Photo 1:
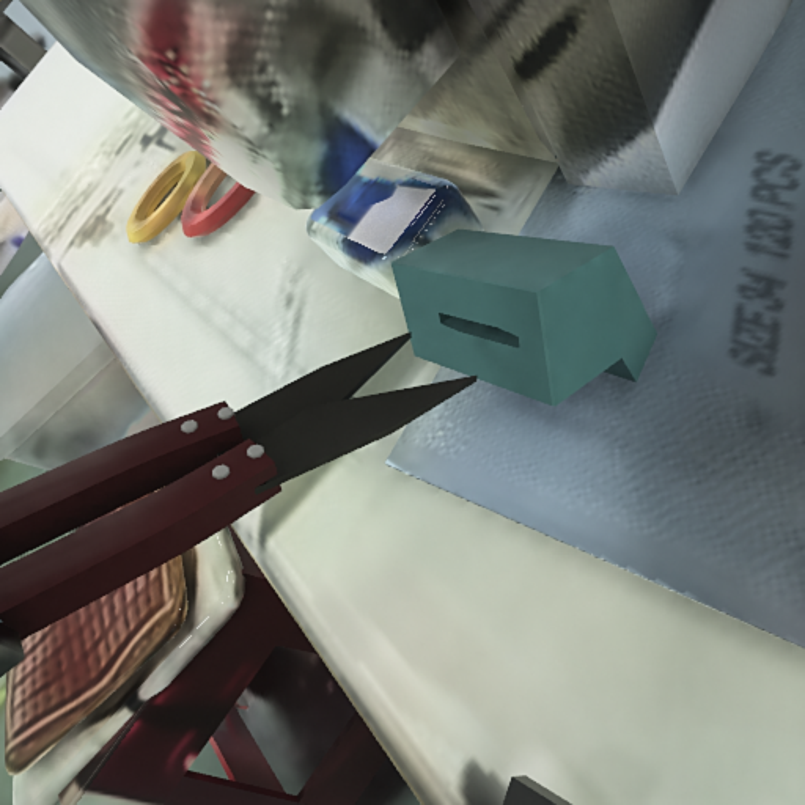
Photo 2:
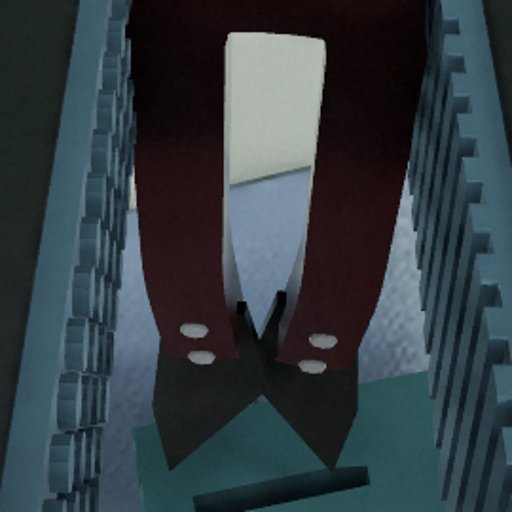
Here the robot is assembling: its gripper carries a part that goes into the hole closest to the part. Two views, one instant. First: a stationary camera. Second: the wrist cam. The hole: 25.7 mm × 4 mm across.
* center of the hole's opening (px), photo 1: (476, 329)
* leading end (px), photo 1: (442, 355)
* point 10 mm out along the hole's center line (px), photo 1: (444, 349)
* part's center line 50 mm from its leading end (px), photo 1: (221, 462)
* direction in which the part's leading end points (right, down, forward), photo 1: [0.81, -0.41, 0.42]
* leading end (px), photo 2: (251, 467)
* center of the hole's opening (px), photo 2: (281, 490)
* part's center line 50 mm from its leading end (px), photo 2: (261, 301)
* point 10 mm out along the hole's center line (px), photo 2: (279, 462)
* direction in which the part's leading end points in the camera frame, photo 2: [-0.03, 0.56, 0.83]
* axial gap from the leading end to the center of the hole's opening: 0.0137 m
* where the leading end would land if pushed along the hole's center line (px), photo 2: (256, 504)
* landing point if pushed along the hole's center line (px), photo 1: (488, 327)
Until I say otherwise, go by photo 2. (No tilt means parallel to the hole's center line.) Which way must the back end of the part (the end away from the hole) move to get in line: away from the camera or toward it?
Away from the camera
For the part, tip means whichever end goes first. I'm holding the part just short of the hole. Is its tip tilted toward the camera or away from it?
Away from the camera.
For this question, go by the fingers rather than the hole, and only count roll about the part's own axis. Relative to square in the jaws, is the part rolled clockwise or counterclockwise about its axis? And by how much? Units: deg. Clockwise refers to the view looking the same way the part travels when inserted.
counterclockwise, 1°
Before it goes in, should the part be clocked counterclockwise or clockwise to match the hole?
counterclockwise
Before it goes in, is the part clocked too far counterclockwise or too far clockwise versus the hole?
clockwise
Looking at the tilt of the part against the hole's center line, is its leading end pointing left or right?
left
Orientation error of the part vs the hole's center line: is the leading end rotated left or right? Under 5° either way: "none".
none
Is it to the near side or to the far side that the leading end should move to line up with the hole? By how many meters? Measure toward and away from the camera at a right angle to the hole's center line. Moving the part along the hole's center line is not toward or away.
far side, 0.0017 m
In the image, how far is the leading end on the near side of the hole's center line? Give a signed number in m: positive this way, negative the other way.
+0.0017
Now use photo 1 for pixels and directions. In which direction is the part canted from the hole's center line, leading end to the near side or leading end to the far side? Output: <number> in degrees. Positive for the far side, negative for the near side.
-1
